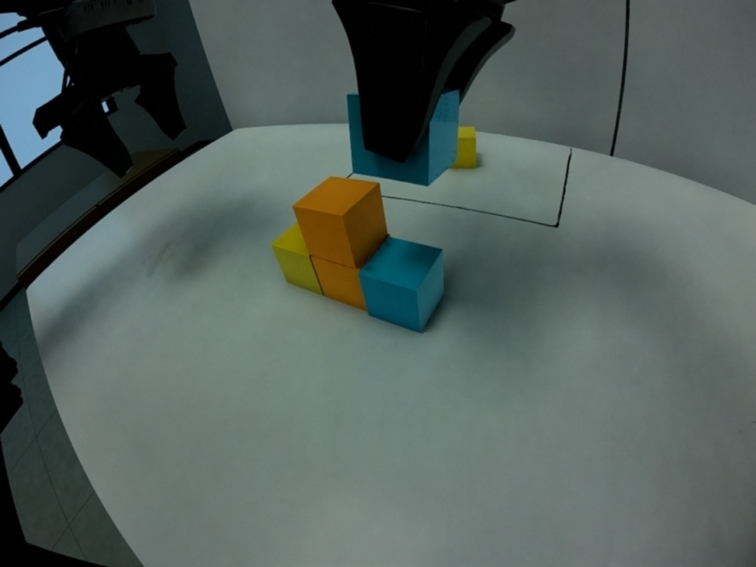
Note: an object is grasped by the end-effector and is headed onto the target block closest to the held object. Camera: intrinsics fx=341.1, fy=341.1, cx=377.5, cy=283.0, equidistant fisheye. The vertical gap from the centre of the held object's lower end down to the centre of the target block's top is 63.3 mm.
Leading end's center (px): (407, 166)
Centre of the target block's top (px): (401, 260)
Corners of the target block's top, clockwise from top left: (388, 236), (443, 248), (416, 290), (357, 273)
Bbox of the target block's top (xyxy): [357, 236, 443, 290]
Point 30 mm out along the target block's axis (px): (395, 220)
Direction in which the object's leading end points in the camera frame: [0.04, 0.77, 0.63]
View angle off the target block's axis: 49.9 degrees
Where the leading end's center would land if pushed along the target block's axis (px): (416, 260)

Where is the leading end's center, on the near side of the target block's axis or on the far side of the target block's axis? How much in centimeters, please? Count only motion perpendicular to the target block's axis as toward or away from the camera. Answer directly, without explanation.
Near side, 0.10 cm

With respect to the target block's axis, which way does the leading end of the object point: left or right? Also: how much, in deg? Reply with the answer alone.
Left, 6.0 degrees

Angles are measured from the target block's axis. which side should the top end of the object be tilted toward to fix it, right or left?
left

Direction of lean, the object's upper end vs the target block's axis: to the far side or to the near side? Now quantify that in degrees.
Far side, 4.4 degrees

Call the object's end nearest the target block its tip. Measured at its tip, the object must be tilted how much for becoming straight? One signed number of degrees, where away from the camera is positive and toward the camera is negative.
+4.4°
